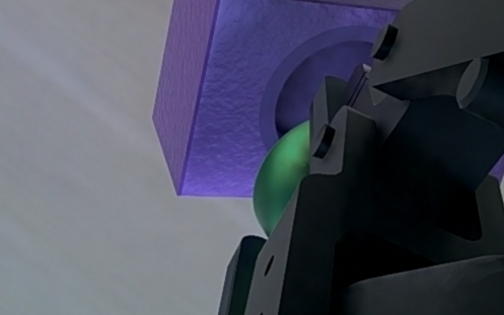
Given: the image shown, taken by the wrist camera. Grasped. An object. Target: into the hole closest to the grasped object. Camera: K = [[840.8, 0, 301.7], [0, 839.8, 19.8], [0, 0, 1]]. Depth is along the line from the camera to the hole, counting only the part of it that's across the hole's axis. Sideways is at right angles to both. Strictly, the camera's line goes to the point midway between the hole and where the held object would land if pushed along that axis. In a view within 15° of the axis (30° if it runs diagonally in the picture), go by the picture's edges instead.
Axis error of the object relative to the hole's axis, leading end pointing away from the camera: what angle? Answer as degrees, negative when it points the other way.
-4
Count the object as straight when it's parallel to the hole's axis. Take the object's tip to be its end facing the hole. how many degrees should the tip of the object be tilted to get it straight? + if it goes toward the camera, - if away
-4°
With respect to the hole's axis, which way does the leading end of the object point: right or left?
Left
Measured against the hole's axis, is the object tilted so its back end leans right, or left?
Right
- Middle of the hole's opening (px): (344, 107)
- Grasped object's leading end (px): (323, 179)
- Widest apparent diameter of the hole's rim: 145 px
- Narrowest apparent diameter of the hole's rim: 120 px
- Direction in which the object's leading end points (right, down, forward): [-0.39, -0.37, 0.84]
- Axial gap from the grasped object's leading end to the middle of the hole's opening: 25 mm
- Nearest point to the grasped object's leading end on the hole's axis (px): (386, 162)
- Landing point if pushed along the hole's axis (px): (287, 122)
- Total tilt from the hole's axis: 5°
